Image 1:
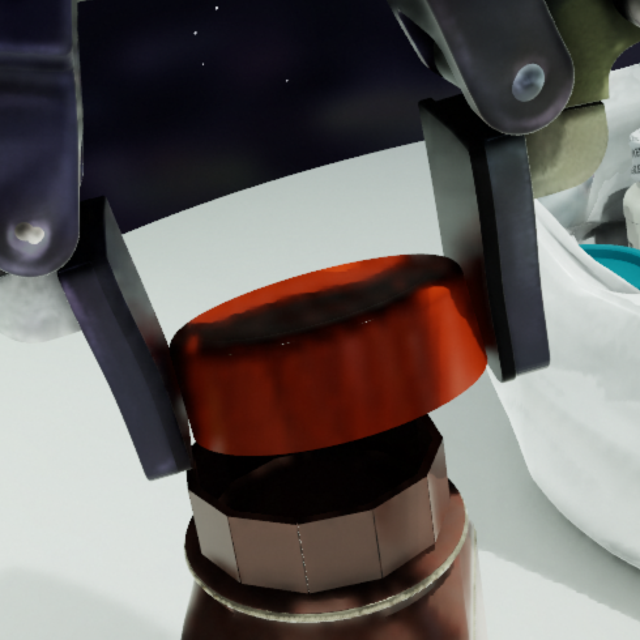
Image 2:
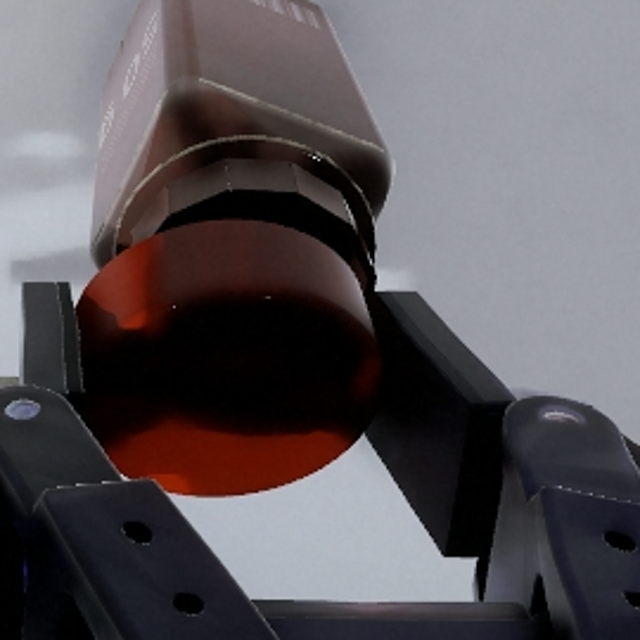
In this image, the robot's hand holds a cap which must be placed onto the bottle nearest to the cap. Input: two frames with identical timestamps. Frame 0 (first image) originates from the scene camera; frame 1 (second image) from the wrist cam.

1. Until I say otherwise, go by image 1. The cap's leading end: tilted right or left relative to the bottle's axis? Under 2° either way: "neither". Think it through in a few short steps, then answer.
Leading end at (336, 391)
10 mm back along its center line: (318, 326)
If it were straight, that would be at (326, 328)
The difference has a component of 7.3 px left
At about 6.98 px/mm, that's 7.3 / 6.98 = 1.0 mm
Its rear end leans asin(1.0 / 10) = 6° that way, so its leading end points right
Final answer: Right

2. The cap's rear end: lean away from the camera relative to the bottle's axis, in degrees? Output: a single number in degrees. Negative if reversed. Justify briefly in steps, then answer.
If it were straight, the cap would be seen about 63° from end-on
It's seen about 72° from end-on
Its rear end leans 72 - 63 = 9° away from the camera, so its leading end points toward the camera
Final answer: 9

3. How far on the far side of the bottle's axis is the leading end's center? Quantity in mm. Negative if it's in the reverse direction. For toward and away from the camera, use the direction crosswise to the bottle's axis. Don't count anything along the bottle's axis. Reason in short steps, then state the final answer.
Image 1: leading end at (336, 391), bottle at (309, 445)
Image 2: leading end at (215, 332), bottle at (250, 297)
Let g be the gap along the axis, d the offset away from image 1's camera, and s the offset to the right in image 1
s ≈ 5.2 mm
In image 1 it looks 7.0 mm out along the axis: 0.87 g + 0.49 d - 0.01 s = 7.0
In image 2 it looks 4.3 mm out along the axis: 0.55 g + 0.78 d - 0.29 s = 4.3
Solving: g = 6.5 mm, d = 2.9 mm
Final answer: 2.9
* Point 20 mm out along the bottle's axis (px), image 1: (287, 319)
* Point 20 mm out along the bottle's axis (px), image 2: (263, 377)
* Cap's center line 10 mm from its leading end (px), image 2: (225, 381)
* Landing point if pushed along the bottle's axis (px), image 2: (213, 307)
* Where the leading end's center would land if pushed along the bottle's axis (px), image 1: (342, 430)
